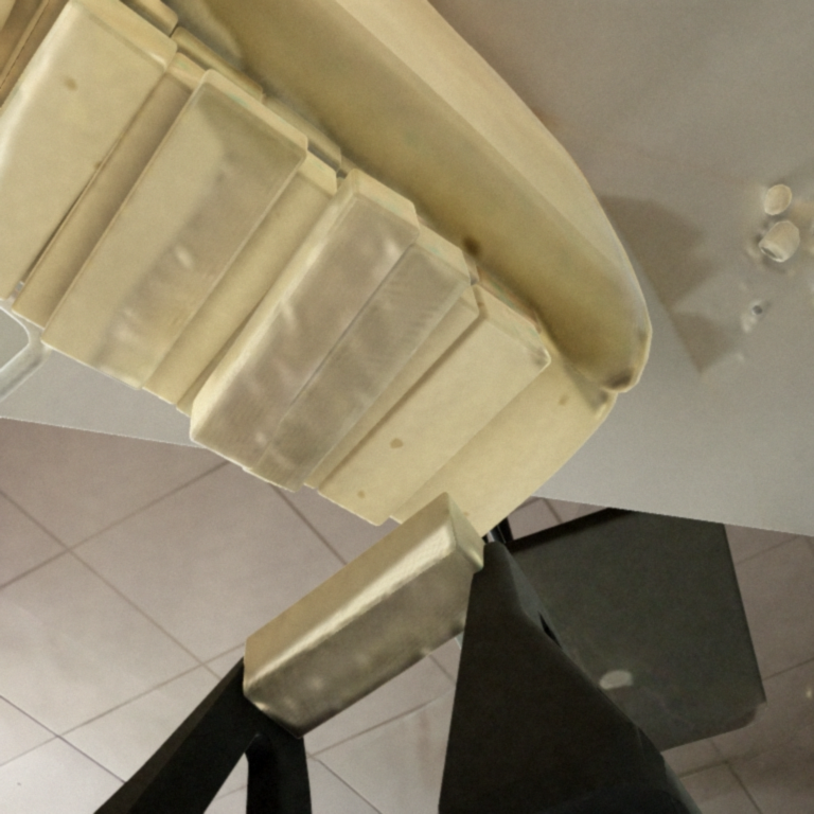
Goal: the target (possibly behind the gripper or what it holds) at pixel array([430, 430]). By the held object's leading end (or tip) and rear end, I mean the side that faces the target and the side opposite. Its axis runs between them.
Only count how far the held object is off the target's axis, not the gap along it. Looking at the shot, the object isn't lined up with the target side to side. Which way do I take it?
Right
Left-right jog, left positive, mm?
-15 mm
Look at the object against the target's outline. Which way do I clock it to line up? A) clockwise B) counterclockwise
B
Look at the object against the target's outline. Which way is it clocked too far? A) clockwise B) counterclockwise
A
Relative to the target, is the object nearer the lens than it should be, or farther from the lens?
Farther
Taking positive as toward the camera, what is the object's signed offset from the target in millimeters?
-20 mm
